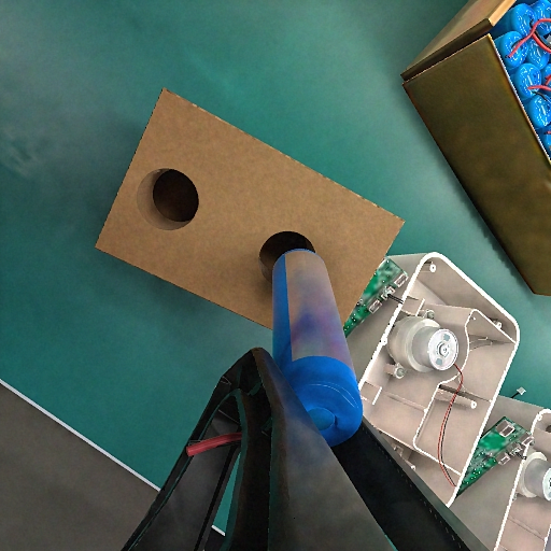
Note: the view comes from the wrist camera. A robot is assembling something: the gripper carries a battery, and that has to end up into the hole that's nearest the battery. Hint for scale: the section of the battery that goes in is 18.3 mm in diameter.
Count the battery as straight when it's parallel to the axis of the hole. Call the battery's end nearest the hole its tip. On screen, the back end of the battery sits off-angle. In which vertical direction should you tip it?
Up

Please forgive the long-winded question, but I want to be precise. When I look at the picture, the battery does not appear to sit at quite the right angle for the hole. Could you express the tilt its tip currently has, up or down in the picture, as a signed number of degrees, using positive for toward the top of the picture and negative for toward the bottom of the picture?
+13°

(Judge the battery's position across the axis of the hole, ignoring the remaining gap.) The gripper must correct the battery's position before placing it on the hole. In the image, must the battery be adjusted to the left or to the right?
To the left

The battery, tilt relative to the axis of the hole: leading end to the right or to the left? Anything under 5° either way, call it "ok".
ok

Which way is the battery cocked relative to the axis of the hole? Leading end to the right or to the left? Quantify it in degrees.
3° right

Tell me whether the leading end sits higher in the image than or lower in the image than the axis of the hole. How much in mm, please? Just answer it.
4 mm lower

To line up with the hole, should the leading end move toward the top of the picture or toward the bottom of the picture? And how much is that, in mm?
4 mm up
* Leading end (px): [299, 272]
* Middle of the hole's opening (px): [287, 259]
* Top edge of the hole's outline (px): [287, 231]
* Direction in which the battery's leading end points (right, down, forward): [-0.01, -0.45, 0.89]
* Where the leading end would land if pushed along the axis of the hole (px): [298, 270]
